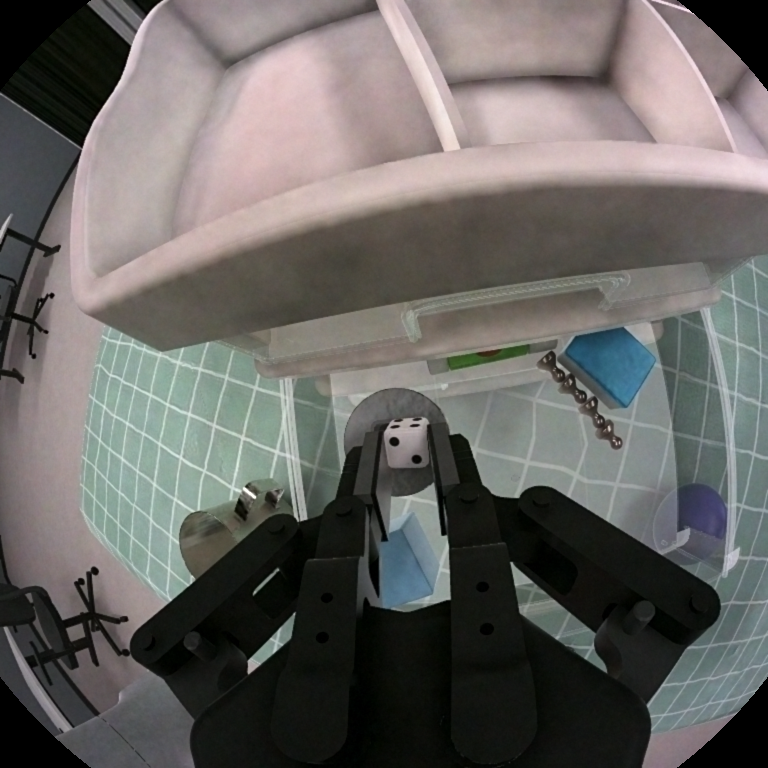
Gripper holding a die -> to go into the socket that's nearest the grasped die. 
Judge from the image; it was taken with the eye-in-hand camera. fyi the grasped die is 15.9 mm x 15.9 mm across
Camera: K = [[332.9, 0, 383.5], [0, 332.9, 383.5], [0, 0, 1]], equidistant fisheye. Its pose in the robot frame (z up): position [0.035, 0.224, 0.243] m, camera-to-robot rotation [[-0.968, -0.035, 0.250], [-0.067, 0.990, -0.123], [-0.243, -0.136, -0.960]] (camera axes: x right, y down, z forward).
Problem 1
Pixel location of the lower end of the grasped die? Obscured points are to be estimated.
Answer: (411,435)

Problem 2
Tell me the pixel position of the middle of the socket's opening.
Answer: (395,442)

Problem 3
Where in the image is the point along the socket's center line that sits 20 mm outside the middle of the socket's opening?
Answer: (384,444)

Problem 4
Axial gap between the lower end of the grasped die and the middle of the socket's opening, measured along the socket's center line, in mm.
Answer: Hard to tell from nearly end-on: about 10 to 26 mm. A side view would help.

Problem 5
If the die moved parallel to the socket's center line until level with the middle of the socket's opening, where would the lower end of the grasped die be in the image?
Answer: (416,434)

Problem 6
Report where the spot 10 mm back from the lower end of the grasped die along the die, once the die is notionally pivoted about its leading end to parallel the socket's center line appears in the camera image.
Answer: (407,435)

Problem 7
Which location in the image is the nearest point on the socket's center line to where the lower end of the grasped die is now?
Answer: (388,443)

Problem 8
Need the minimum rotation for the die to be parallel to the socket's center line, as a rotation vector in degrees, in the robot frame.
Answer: [20, 2, 0]

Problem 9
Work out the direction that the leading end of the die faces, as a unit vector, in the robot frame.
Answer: [0.04, -0.34, -0.94]

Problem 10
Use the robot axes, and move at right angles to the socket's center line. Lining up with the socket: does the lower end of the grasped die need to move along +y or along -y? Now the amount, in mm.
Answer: 4.1 mm +y

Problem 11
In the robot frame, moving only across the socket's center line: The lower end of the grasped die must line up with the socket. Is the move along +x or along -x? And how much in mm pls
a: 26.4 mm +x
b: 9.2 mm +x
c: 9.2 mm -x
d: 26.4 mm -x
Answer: b

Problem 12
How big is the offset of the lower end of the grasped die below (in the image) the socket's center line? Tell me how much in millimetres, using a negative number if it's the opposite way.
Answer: -3.5

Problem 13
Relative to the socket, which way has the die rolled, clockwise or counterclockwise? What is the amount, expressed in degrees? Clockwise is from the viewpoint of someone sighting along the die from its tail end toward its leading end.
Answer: 2° clockwise

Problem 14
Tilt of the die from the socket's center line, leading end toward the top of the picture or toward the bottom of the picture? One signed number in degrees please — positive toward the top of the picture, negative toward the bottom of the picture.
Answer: 20

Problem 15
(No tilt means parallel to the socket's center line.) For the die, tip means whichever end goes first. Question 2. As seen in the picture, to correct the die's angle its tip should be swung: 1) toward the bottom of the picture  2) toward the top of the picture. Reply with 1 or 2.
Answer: 1

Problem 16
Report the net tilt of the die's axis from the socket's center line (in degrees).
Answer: 20
